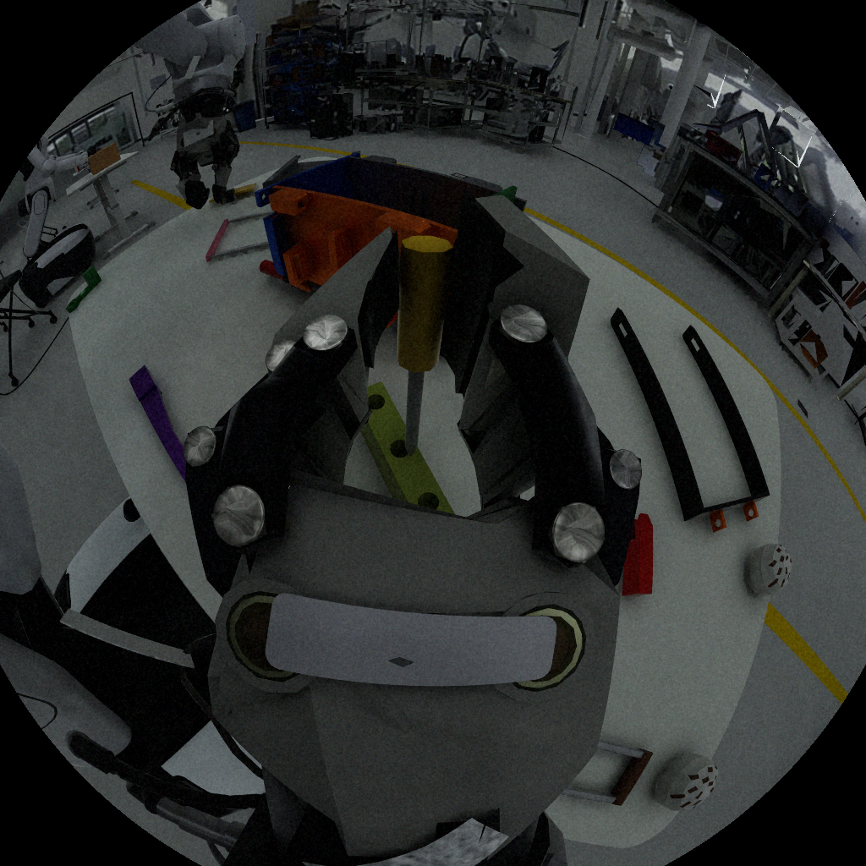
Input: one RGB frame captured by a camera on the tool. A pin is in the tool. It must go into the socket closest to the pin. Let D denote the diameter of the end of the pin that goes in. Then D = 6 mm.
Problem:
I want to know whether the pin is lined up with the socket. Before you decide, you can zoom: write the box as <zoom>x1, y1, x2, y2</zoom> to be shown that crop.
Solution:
<zoom>350, 410, 450, 510</zoom>
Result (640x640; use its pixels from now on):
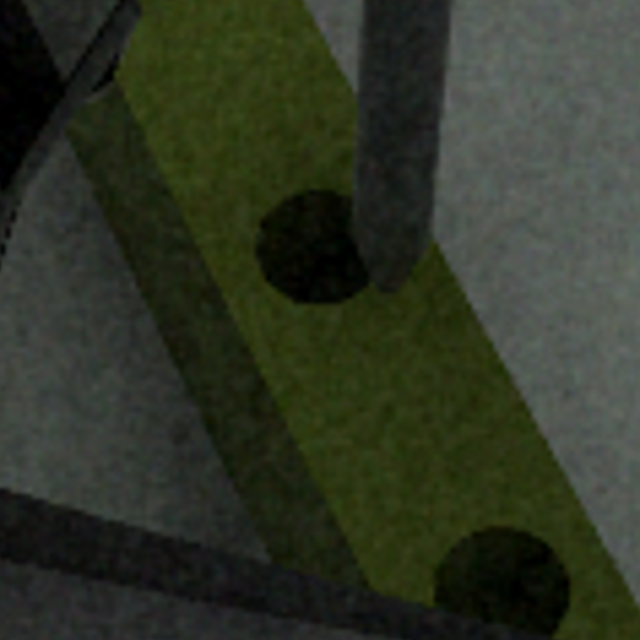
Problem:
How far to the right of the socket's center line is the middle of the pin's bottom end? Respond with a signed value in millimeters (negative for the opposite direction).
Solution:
5.6
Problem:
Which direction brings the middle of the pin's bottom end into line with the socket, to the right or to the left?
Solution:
left
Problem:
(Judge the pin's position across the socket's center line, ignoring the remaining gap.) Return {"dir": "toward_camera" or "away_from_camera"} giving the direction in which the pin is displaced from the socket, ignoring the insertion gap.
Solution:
{"dir": "toward_camera"}
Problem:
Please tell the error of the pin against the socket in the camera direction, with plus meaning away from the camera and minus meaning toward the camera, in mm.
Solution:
-5.8 mm
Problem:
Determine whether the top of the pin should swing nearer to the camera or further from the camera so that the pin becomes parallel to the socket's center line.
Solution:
nearer
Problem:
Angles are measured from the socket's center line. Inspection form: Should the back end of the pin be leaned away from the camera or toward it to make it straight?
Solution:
The back end should be leaned 9° toward the camera.
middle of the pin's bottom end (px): (388, 285)
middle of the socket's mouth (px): (319, 247)
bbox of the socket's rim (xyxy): [255, 190, 382, 305]
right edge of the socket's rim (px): (383, 250)
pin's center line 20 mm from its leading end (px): (398, 122)
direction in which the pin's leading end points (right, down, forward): [-0.09, 0.62, 0.78]
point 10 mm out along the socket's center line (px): (320, 189)
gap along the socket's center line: 5.7 mm
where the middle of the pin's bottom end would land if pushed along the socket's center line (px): (385, 315)
